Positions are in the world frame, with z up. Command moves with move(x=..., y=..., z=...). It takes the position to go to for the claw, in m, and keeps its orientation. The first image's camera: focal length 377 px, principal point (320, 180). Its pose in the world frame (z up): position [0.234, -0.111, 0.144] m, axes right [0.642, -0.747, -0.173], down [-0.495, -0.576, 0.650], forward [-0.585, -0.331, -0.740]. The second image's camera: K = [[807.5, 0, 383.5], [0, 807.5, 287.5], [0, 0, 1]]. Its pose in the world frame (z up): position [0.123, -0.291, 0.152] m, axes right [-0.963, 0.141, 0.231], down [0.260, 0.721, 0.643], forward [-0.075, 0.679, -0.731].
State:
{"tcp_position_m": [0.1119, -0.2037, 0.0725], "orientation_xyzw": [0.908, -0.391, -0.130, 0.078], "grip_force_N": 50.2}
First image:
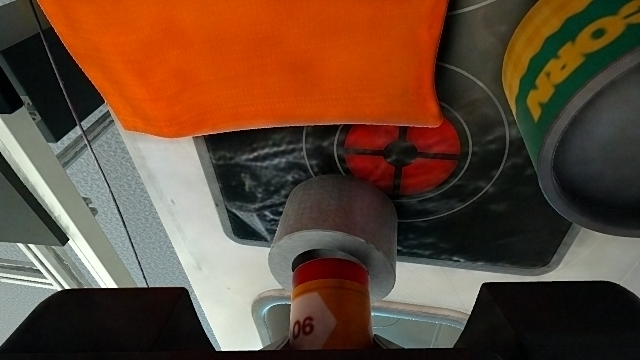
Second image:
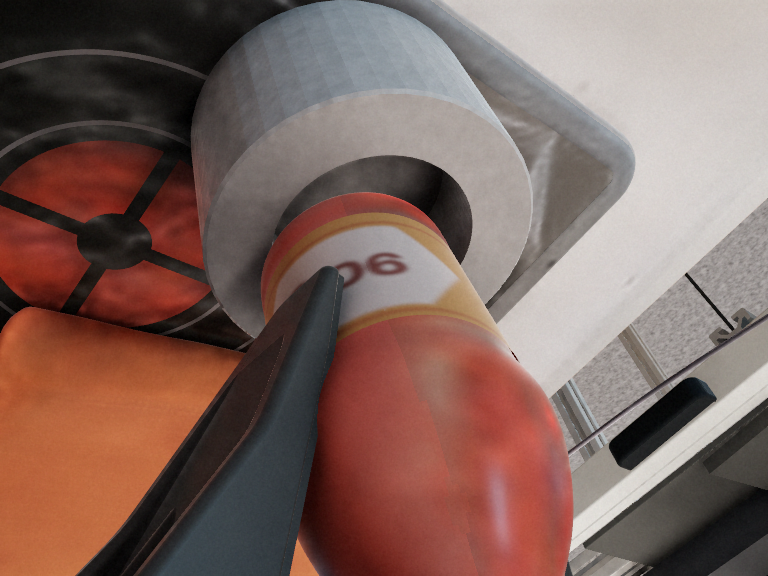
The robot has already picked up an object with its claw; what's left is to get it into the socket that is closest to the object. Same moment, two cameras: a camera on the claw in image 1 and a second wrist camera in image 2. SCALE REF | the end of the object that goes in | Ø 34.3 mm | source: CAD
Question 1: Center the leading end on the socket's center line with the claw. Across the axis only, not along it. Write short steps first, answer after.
Now at [0.1119, -0.2037, 0.0725]
Move by [-0.0047, -0.0032, 0.0000]
x: 0.1119 - 0.0047 = 0.1072
y: -0.2037 - 0.0032 = -0.2069
z: 0.0725 + 0.0000 = 0.0725
Answer: move(x=0.1072, y=-0.2069, z=0.0725)
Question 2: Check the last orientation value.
[0.908, -0.391, -0.130, 0.078]
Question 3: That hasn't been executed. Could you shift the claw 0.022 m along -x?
move(x=0.0899, y=-0.2037, z=0.0725)
